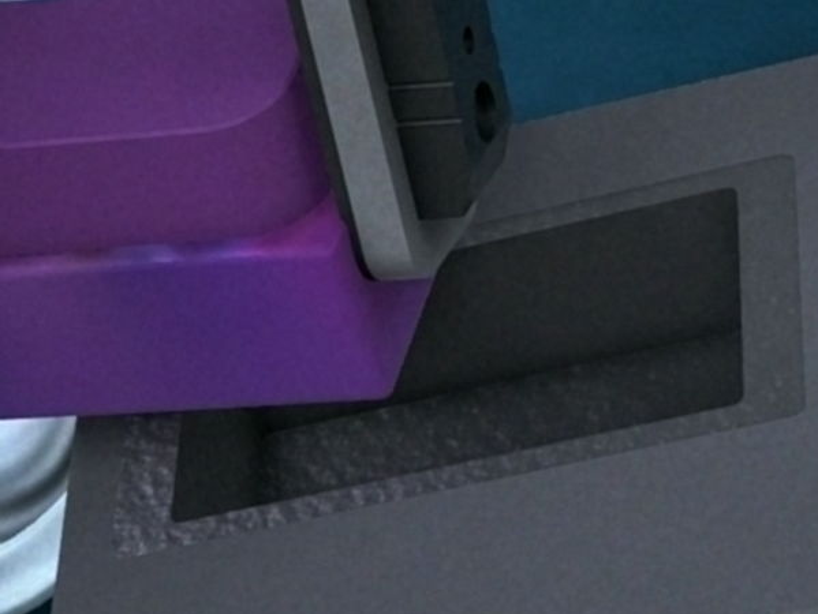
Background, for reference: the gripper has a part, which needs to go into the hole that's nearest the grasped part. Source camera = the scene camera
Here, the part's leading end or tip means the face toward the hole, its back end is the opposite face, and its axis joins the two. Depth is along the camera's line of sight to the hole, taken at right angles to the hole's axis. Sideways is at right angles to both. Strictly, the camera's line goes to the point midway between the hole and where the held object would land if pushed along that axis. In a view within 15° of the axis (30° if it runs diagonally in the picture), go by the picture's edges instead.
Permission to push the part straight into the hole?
No. Swing the part's back end 3 degrees left and 4 degrees to the near side, pivoting on its leading end. Turn it 11 degrees counterclockwise, as seen from its back end. Shift the part 25.8 mm right and 18.0 mm to the near side. Then guide it straight in.
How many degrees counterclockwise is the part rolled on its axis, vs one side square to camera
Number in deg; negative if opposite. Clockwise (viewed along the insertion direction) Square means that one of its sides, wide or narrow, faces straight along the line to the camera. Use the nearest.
-33
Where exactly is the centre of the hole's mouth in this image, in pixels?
(457, 352)
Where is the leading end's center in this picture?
(170, 320)
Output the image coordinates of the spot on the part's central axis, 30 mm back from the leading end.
(71, 110)
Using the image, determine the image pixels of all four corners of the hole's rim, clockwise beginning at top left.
(192, 307), (737, 185), (744, 403), (169, 525)
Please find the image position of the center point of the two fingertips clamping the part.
(128, 249)
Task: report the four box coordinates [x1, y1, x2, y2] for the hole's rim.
[169, 185, 744, 525]
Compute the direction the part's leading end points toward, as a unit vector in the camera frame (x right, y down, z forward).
[0.26, 0.74, 0.62]
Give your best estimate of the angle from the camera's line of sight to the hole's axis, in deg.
47 degrees
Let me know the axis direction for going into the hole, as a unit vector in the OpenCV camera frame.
[0.29, 0.67, 0.68]
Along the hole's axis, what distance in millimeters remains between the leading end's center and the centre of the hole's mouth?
7.6 mm
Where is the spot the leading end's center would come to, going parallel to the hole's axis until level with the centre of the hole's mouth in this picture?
(195, 366)
